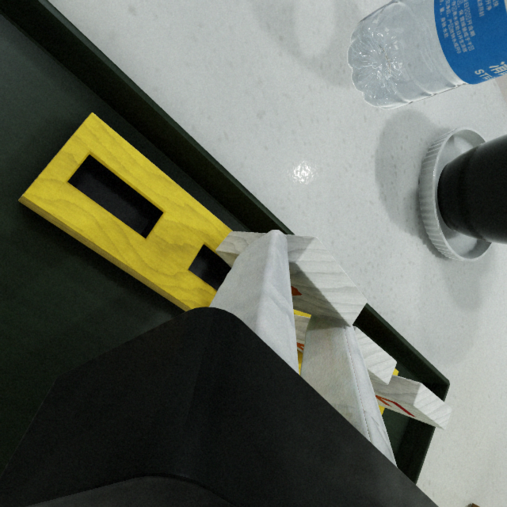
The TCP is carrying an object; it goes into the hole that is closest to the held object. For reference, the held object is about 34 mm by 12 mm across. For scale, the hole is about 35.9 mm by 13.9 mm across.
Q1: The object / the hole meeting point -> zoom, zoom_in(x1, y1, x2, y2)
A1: zoom_in(140, 160, 410, 430)
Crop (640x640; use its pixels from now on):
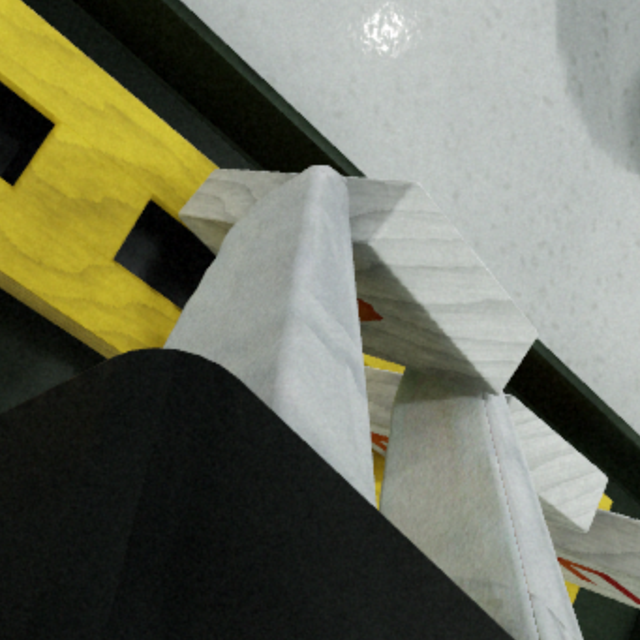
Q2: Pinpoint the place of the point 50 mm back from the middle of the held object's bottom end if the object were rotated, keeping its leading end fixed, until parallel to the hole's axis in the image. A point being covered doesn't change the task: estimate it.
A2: (446, 262)
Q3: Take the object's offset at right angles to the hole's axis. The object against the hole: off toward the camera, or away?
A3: away
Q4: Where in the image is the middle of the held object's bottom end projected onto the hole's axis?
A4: (227, 283)
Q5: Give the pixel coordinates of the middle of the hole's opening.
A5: (202, 280)
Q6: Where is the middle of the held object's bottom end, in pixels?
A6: (253, 251)
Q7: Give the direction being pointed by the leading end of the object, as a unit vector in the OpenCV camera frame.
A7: [-0.53, -0.08, 0.85]
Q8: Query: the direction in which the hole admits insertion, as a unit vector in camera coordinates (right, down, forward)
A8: [-0.57, -0.01, 0.82]
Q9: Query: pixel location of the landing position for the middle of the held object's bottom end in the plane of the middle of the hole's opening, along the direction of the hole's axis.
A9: (227, 249)
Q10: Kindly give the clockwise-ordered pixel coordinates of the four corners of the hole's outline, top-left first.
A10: (152, 195), (283, 298), (249, 360), (112, 260)
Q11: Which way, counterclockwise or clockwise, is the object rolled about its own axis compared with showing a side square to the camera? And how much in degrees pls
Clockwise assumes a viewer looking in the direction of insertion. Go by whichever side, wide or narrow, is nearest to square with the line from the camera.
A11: clockwise, 31°
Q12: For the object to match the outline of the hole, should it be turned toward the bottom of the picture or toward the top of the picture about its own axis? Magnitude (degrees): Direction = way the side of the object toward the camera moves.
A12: down, 7°
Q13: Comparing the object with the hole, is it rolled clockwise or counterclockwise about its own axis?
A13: clockwise
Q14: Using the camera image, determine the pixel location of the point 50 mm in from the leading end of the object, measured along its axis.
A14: (432, 287)
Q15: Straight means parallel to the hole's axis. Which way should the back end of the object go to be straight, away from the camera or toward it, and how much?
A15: Away from the camera, 3 degrees.
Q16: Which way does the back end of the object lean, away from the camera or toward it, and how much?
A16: Toward the camera, 3 degrees.
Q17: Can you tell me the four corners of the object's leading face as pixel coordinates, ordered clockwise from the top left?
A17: (215, 165), (324, 284), (289, 331), (174, 214)
